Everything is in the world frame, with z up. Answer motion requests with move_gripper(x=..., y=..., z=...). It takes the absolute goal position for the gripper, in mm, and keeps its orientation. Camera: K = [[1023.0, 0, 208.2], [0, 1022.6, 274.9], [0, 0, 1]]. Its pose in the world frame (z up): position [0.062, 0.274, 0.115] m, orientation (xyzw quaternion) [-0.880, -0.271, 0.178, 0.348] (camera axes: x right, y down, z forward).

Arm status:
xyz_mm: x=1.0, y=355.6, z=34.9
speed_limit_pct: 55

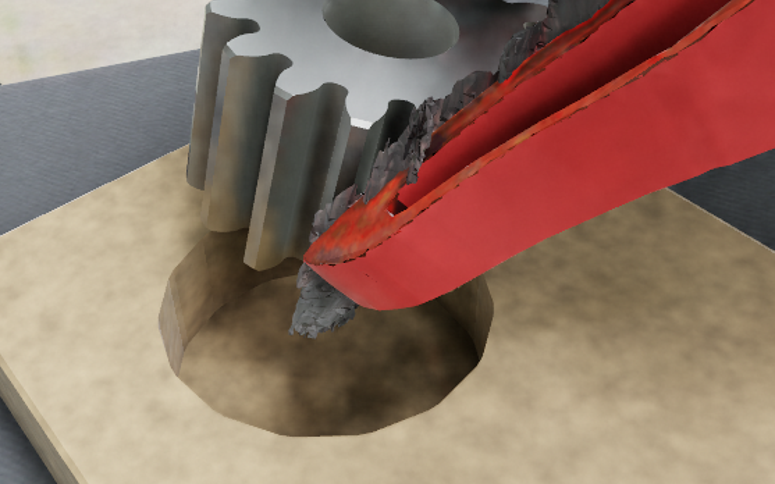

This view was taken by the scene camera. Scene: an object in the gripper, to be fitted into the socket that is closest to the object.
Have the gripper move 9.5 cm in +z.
move_gripper(x=1.0, y=355.6, z=129.9)
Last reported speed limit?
55%
